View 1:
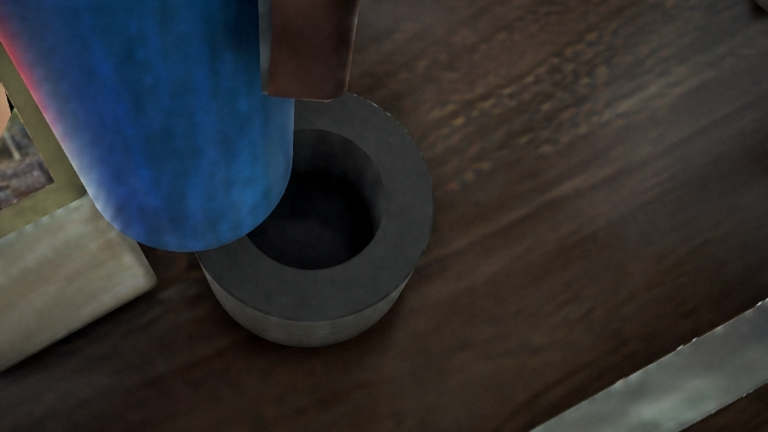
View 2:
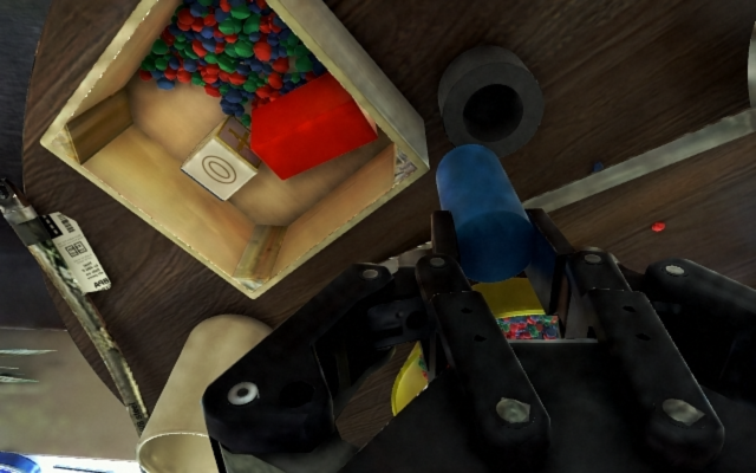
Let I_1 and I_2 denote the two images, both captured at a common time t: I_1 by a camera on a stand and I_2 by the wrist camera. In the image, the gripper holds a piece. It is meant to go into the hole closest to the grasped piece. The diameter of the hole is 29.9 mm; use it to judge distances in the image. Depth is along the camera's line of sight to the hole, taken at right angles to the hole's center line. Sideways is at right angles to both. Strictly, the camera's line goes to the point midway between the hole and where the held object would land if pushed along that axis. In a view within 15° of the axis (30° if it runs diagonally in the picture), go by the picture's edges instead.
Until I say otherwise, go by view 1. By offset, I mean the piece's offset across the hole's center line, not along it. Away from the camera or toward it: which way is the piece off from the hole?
toward

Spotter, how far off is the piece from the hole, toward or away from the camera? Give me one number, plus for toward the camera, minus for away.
+6.6 mm

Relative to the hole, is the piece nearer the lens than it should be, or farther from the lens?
Nearer

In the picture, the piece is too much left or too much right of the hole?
Too much left

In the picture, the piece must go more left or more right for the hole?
More right

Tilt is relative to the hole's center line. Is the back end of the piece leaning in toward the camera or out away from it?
away

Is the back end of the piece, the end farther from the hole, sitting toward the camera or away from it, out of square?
Away from it
